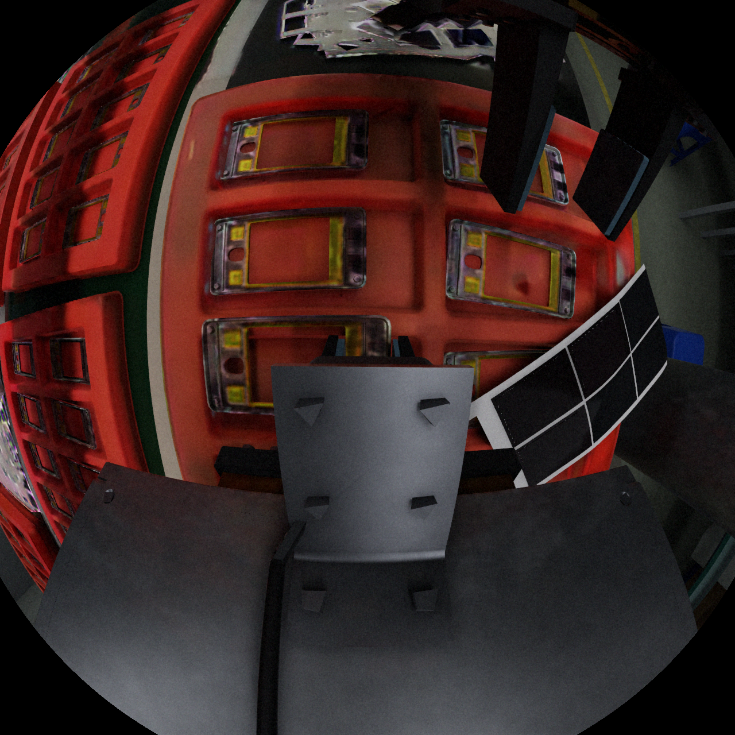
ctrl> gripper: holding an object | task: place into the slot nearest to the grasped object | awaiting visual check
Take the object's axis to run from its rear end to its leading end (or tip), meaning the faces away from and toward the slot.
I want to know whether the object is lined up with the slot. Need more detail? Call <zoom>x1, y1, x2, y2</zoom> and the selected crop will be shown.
<zoom>70, 90, 490, 510</zoom>
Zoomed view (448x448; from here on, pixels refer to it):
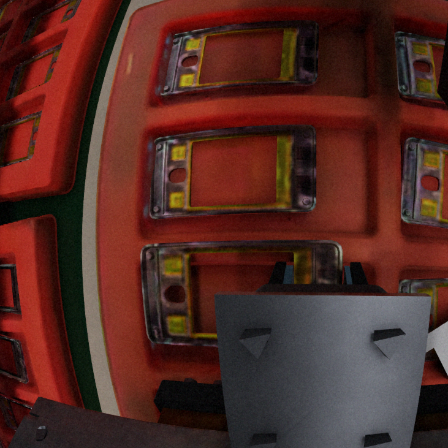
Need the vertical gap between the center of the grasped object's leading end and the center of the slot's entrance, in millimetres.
14.8
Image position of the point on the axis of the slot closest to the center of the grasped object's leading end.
(243, 331)
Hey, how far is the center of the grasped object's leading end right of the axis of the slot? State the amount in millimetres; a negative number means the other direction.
-2.3
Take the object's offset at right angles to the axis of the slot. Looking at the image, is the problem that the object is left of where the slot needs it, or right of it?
It's left of it.
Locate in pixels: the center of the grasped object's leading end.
(236, 294)
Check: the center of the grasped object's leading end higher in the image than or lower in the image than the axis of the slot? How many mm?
17.8 mm higher
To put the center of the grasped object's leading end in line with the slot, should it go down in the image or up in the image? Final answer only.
down
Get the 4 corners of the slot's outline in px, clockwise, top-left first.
(138, 262), (375, 260), (369, 381), (150, 373)
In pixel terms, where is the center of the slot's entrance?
(249, 323)
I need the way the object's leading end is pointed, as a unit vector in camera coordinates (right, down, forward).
[0.00, -0.18, 0.98]
